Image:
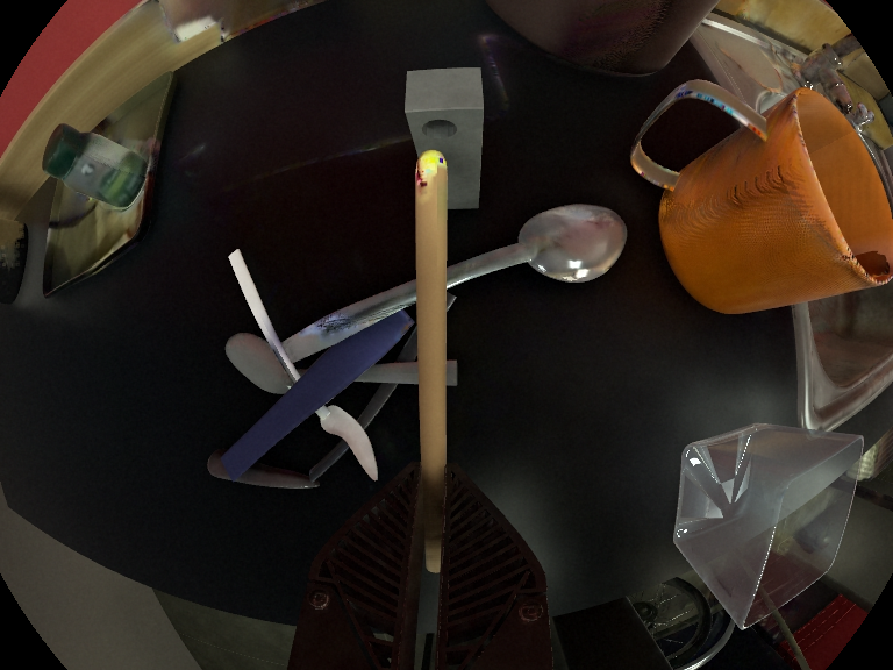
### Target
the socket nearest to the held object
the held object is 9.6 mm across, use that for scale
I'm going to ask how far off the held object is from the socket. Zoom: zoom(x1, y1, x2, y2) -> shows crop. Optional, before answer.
zoom(390, 90, 560, 260)
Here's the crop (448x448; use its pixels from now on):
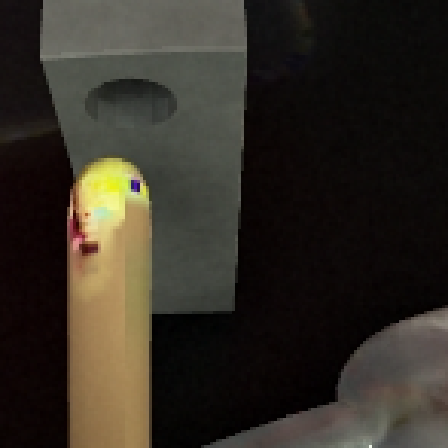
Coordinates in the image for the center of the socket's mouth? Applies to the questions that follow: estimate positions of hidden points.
[130, 104]
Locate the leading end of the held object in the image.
[110, 162]
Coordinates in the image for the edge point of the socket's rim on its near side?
[131, 78]
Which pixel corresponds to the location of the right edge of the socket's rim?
[177, 105]
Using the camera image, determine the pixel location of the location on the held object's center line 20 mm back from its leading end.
[110, 316]
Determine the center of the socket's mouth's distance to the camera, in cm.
11.2 cm
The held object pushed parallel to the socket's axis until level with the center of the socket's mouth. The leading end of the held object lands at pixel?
[110, 125]
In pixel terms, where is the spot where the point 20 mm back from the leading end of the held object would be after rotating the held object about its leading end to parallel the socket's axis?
[109, 313]
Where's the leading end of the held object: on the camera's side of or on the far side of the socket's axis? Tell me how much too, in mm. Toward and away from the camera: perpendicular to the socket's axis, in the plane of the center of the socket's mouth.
5 mm to the far side
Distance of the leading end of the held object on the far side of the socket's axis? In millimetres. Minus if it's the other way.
5
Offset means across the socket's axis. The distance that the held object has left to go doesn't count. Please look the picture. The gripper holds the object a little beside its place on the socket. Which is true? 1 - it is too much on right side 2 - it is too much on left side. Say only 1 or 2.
2
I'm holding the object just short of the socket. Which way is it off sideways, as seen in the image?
Left.
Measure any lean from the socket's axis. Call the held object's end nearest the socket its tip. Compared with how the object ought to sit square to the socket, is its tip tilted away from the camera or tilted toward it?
Toward it
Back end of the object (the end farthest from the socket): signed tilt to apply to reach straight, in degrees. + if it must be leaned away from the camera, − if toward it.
-3°
